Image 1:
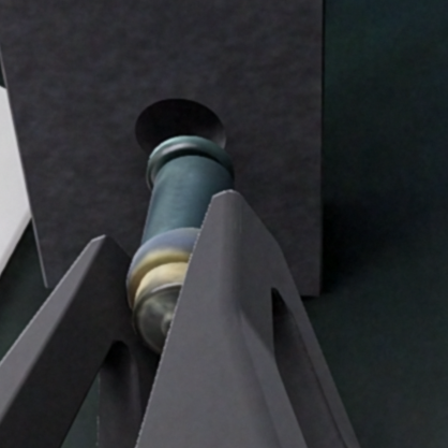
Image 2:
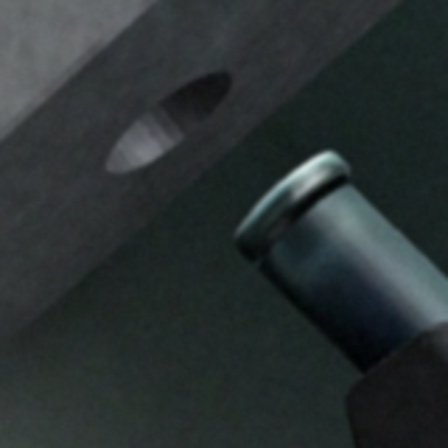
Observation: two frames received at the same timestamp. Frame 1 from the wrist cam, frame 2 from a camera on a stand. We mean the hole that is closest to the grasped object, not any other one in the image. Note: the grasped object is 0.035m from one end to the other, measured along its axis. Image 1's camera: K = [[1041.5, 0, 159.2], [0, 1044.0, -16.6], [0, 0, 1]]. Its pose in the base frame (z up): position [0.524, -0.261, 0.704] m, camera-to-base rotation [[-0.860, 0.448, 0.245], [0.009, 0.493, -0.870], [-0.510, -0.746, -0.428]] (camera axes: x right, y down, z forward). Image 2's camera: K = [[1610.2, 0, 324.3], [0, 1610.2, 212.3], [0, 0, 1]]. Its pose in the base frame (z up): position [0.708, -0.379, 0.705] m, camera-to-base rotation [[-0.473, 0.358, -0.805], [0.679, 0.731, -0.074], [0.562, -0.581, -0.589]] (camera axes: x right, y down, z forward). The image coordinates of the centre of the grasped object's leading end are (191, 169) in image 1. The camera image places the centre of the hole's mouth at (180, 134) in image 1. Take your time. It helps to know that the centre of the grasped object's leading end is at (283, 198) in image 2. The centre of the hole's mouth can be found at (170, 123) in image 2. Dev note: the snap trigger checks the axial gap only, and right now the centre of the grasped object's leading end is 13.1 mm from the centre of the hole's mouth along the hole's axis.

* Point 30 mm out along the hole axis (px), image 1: (163, 264)
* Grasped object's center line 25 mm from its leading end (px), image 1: (179, 280)
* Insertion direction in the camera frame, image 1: [0.10, -0.55, 0.83]
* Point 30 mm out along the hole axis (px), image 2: (348, 351)
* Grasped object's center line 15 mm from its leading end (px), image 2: (382, 303)
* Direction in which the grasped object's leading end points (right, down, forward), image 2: [-0.67, -0.72, 0.18]
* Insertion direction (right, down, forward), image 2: [-0.61, -0.77, 0.18]
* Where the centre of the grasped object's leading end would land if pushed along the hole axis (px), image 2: (207, 101)
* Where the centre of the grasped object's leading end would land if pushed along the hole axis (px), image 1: (197, 117)
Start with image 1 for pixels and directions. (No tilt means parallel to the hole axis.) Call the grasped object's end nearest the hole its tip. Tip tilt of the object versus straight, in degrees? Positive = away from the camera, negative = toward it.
+5°
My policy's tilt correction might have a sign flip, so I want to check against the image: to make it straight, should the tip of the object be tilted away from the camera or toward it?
The tip should be tilted toward the camera.
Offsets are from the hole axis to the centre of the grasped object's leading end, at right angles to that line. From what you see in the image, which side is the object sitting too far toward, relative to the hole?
The right
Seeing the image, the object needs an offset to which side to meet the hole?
The left
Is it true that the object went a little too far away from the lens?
No
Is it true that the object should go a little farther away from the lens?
Yes
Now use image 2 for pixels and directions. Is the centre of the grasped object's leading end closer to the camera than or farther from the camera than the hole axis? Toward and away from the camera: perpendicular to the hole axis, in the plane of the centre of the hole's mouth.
Farther
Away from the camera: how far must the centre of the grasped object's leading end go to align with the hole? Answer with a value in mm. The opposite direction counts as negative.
-2.3
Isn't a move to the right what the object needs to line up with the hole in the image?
No
